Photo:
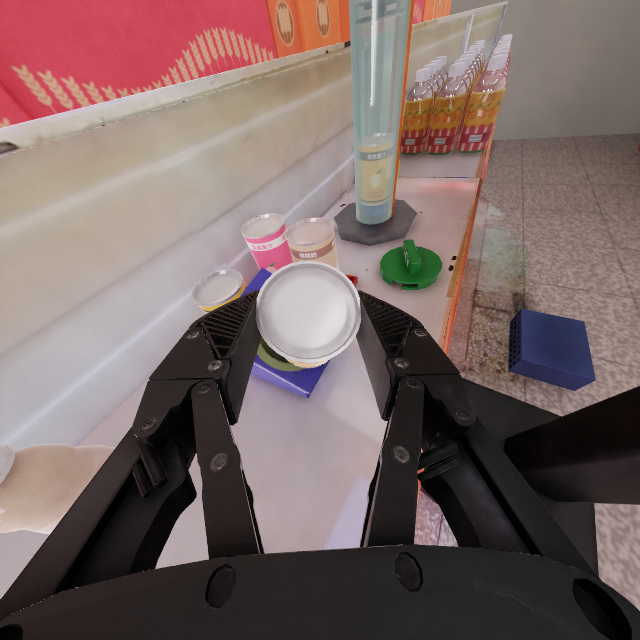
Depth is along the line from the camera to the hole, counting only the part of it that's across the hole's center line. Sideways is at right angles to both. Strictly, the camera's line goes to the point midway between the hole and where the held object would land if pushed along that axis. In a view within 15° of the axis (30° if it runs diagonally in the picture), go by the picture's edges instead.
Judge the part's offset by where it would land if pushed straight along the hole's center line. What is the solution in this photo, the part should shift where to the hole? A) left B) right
A

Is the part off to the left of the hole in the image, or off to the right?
It's off to the right.

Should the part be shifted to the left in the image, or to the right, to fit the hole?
It should be shifted to the left.

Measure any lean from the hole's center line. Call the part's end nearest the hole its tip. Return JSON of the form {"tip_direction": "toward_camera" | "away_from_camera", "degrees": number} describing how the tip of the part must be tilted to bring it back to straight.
{"tip_direction": "toward_camera", "degrees": 7}

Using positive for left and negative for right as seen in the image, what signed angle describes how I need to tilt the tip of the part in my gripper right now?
7°
